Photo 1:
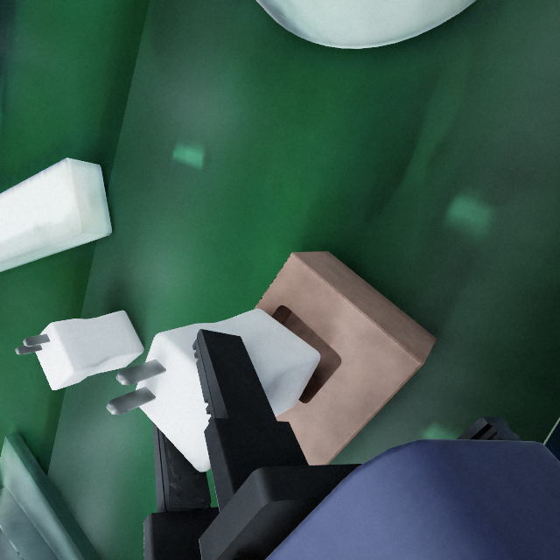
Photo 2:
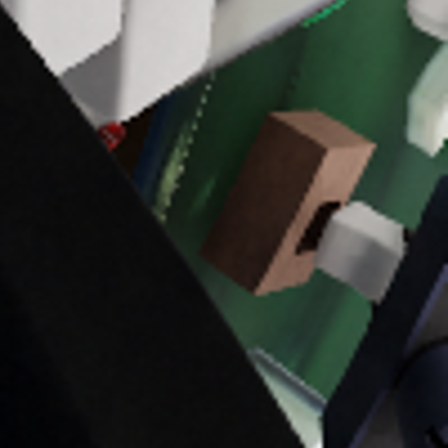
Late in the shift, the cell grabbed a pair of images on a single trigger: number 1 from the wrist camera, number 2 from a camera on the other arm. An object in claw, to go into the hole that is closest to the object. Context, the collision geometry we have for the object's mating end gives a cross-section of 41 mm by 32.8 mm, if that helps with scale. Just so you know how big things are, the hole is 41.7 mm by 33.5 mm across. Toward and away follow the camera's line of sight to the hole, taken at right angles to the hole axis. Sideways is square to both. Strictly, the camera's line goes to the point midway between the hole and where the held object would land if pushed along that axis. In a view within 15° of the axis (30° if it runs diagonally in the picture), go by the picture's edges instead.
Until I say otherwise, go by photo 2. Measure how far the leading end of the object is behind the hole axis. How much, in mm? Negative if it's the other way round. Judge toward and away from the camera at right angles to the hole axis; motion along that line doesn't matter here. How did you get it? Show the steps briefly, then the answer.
Photo 2: leading end at (333, 231), hole at (318, 227)
Photo 1: leading end at (276, 355), hole at (293, 354)
Let g be the gap along the axis, d the offset away from photo 2's camera, and s the offset downward in photo 2
s ≈ -3.0 mm
In photo 2 it looks 10.0 mm out along the axis: 0.95 g + 0.32 d = 10.0
In photo 1 it looks -3.3 mm across the axis (down is positive): -1.0 d - 0.1 s = -3.3
Solving: g = 9.3 mm, d = 3.6 mm
Answer: 3.6
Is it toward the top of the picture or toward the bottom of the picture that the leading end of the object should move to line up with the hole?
down
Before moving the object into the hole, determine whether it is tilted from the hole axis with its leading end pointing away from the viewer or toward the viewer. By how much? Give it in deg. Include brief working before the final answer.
If it were straight, the object would be seen about 72° from end-on
It's seen about 74° from end-on
Its back end leans 74 - 72 = 2° away from the viewer, so its leading end points toward the viewer
Answer: toward, 2°
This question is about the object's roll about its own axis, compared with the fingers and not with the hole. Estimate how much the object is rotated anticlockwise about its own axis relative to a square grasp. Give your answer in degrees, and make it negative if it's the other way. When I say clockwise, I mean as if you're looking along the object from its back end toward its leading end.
8
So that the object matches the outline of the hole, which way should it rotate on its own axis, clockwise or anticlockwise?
clockwise
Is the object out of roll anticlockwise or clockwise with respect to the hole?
anticlockwise
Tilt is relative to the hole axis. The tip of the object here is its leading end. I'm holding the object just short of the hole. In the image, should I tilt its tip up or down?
Up
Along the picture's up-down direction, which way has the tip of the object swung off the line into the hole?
Downward
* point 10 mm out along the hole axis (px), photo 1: (284, 359)
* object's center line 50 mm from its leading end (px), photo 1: (204, 389)
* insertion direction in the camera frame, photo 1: [0.48, -0.08, 0.88]
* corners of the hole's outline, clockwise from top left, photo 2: (318, 204), (343, 199), (317, 250), (291, 256)
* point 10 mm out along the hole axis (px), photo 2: (329, 235)
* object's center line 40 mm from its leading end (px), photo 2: (382, 259)
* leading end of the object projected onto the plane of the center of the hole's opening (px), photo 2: (322, 224)
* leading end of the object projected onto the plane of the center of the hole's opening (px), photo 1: (285, 351)
